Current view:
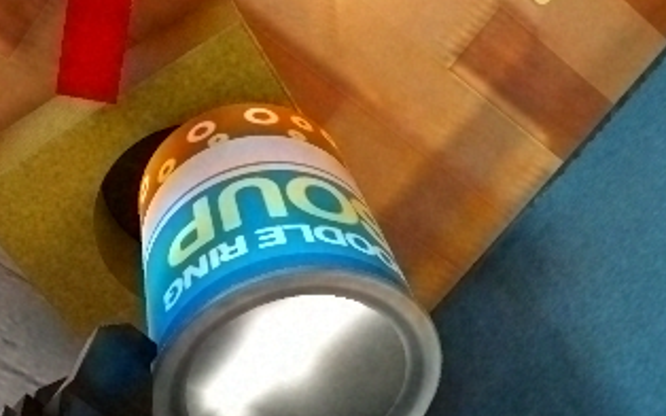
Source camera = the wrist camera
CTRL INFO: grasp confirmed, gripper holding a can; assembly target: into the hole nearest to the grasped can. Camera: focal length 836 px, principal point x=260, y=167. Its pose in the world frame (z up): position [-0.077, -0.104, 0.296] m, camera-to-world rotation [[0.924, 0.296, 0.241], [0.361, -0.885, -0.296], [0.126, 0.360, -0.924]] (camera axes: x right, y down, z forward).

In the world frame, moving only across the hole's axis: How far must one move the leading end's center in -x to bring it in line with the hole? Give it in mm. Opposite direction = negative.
8.9
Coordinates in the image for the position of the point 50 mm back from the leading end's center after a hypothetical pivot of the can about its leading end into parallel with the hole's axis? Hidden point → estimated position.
x=266, y=277
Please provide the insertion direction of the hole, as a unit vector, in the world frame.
[0.00, 0.00, -1.00]
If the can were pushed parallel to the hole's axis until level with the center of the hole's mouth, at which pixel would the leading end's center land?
x=242, y=187
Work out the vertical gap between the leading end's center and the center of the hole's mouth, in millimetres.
7.9 mm
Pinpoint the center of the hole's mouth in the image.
x=199, y=221
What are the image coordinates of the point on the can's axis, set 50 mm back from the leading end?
x=274, y=302
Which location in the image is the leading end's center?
x=245, y=198
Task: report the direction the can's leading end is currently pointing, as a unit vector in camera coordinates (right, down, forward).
[-0.16, -0.49, 0.85]
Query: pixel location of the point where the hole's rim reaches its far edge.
x=218, y=309
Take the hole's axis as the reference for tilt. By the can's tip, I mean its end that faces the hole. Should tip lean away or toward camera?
away
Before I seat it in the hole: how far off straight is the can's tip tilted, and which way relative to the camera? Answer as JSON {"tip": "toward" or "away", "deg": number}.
{"tip": "toward", "deg": 9}
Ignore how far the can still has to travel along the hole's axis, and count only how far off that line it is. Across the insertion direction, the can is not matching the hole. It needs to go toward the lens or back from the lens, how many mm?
Back from the lens, 8.3 mm.
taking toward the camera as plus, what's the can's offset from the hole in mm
+8.3 mm
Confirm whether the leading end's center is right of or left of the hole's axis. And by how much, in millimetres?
Right, 15.3 mm
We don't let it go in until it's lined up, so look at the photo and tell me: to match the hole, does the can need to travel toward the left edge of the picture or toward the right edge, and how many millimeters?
Toward the left edge, 15.3 mm
